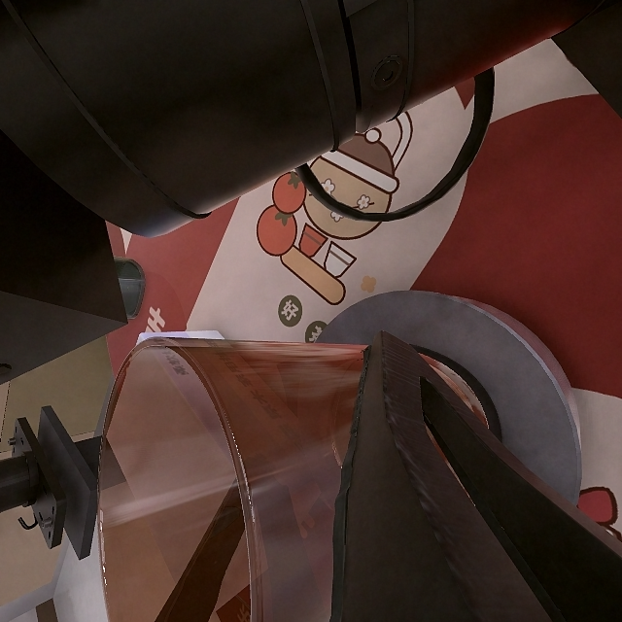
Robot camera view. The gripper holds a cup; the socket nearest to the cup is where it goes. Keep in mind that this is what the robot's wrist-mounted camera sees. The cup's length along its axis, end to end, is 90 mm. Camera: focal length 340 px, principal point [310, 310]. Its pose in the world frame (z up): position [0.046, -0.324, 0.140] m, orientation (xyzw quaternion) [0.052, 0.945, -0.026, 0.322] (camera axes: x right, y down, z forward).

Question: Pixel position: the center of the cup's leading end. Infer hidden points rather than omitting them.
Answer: [399, 432]

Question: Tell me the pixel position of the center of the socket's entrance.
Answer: [403, 429]

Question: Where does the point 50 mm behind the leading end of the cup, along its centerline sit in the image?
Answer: [302, 466]

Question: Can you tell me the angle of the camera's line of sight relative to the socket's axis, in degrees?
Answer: 28°

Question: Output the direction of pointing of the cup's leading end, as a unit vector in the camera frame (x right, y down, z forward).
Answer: [0.70, 0.07, 0.71]

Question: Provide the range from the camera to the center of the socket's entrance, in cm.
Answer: 14.2 cm

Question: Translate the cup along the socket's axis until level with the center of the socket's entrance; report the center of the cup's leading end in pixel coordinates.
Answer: [403, 429]

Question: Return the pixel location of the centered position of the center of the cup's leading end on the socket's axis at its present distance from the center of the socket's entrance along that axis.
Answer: [399, 432]

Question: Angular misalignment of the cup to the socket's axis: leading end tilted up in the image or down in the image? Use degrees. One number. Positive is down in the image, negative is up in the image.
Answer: 3

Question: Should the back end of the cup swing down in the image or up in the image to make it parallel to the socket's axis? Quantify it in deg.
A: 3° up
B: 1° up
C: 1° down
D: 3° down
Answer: D

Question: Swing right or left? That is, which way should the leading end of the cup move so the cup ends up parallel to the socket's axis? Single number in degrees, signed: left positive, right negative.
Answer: 7

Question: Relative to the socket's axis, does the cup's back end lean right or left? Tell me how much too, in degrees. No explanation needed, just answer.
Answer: left, 7°

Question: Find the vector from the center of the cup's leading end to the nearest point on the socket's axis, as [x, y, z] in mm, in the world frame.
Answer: [0.1, 0.0, 0.0]

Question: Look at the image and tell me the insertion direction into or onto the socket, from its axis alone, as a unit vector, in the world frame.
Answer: [0.00, 0.00, -1.00]
